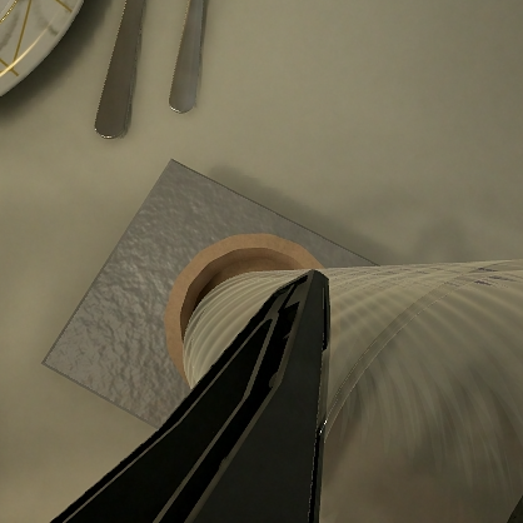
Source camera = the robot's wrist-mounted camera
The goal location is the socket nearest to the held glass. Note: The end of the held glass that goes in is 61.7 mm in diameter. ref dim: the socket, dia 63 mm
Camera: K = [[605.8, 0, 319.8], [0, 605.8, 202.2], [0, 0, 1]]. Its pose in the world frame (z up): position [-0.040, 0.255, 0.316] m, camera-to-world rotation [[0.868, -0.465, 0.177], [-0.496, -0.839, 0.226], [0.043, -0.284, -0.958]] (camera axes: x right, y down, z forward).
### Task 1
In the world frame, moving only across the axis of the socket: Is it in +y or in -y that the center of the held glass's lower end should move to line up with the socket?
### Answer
+y
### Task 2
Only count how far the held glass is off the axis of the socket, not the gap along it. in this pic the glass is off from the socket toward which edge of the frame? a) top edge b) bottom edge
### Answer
b
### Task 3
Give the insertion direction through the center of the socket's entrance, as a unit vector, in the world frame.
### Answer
[0.00, 0.00, -1.00]
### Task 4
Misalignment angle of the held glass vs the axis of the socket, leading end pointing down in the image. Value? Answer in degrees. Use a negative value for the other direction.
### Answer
-14
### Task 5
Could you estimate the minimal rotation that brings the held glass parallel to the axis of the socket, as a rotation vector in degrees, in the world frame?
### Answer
[-23, -11, 0]
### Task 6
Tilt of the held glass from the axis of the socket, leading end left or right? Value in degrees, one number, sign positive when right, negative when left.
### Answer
-21
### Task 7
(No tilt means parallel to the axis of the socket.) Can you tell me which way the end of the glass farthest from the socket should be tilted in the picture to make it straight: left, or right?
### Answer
Left
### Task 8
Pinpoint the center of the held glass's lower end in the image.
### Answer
(256, 345)
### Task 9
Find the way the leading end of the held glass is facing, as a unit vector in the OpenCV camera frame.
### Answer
[-0.39, 0.03, 0.92]
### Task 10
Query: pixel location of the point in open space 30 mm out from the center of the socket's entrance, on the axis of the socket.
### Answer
(248, 310)
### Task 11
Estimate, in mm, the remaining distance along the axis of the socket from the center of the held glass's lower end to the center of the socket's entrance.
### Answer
Can't tell exactly when looking along the axis: about 19 to 47 mm. A look from the side would help.
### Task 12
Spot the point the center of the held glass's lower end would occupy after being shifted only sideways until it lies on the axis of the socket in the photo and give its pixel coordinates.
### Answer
(249, 311)
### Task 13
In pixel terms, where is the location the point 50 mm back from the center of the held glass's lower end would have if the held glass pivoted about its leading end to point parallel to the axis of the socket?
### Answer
(247, 336)
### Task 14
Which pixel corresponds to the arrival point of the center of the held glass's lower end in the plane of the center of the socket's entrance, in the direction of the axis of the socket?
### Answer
(260, 349)
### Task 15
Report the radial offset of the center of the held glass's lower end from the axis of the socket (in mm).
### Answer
13.3 mm
